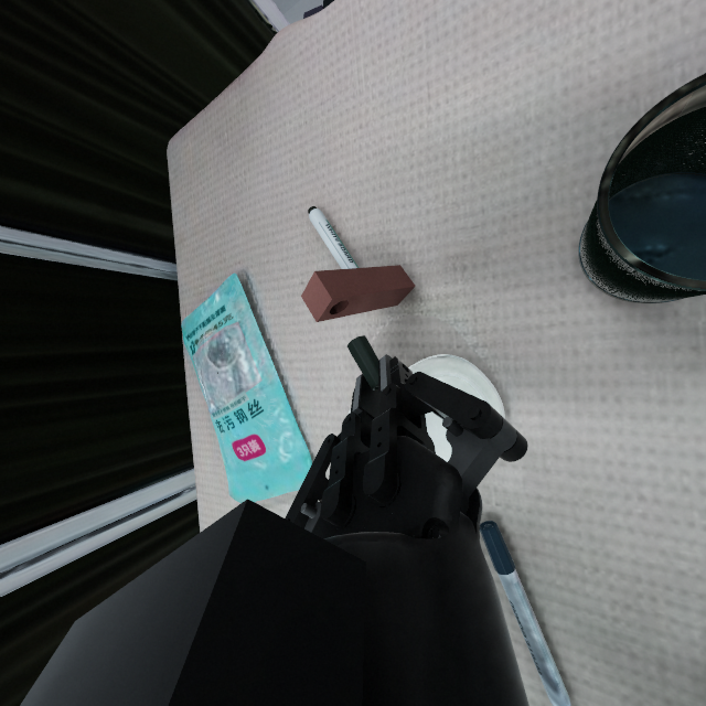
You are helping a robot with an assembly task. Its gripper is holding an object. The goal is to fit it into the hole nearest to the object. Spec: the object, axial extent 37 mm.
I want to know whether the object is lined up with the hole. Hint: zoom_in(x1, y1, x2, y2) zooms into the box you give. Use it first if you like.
zoom_in(270, 270, 390, 390)
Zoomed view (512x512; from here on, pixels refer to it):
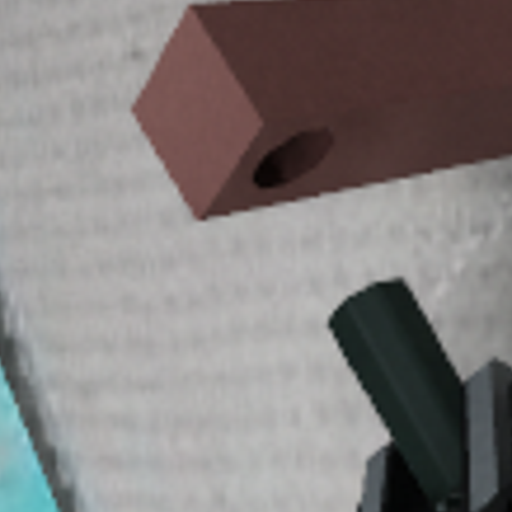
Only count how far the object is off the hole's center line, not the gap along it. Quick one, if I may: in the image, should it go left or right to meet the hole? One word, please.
right
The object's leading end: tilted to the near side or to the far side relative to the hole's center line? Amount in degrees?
7° to the far side
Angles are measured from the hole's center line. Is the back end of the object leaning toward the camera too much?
Yes
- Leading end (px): [368, 305]
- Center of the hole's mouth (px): [293, 159]
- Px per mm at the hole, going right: 5.6
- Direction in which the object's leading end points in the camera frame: [-0.45, -0.81, 0.37]
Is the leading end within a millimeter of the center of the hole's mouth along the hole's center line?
No
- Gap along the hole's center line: 31.2 mm
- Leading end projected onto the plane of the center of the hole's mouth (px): [277, 161]
